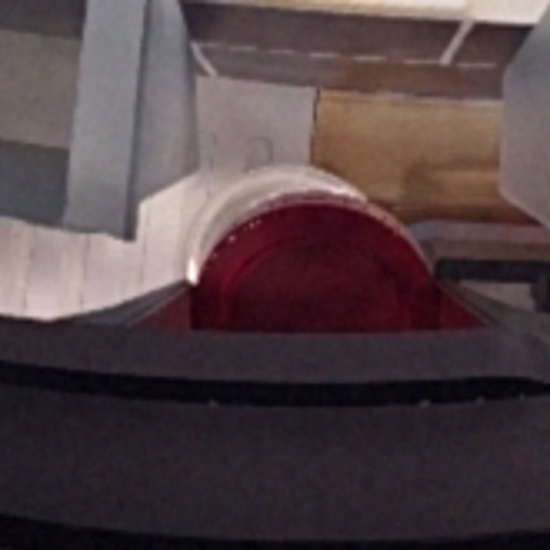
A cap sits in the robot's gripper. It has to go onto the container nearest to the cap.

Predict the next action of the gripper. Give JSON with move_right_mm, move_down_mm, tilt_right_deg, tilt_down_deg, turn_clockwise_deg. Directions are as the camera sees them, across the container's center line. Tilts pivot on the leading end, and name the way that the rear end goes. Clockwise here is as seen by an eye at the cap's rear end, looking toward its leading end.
{"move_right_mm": -6.7, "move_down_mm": -6.4, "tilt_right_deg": -1, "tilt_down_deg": -10, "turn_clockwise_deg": 0}

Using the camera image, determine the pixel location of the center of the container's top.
(281,269)

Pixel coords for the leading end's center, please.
(315,302)

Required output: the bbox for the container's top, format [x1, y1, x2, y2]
[186, 177, 376, 359]

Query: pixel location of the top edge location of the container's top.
(281,176)

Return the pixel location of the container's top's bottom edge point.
(280,360)

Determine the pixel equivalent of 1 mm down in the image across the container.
5.0

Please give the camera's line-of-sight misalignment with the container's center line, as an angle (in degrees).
4°

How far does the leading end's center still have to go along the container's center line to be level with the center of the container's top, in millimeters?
Unclear from nearly end-on: probably 0 to 8 mm. A look from the side would help.

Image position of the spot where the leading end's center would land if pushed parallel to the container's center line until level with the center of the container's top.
(315,301)
